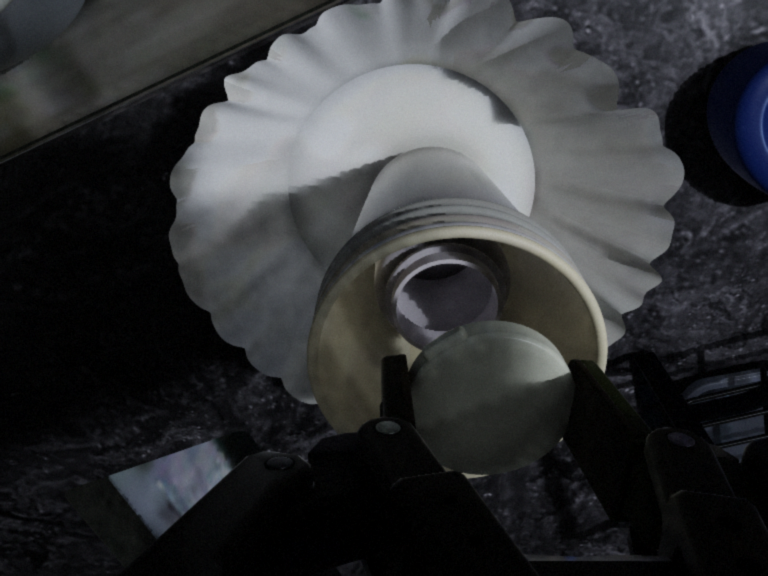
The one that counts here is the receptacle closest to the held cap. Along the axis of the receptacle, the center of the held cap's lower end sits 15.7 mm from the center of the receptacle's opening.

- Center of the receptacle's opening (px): [456, 366]
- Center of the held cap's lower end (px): [486, 392]
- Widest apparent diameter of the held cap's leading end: 166 px
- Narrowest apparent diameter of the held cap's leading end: 135 px
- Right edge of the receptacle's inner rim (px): [598, 344]
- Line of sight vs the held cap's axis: 36°
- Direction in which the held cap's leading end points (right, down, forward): [-0.02, -0.44, 0.90]
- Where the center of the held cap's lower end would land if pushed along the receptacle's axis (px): [479, 359]
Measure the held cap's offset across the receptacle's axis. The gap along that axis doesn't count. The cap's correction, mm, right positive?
-6.6 mm
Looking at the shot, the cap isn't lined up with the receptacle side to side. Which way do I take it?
Left
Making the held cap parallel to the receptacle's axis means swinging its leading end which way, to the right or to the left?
Right
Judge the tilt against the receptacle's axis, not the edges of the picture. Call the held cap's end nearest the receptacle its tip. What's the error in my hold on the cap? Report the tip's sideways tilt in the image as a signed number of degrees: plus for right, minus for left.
-3°
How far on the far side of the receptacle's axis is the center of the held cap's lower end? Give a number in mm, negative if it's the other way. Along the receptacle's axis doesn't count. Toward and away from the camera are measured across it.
-1.1
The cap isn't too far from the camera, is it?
No, it isn't.
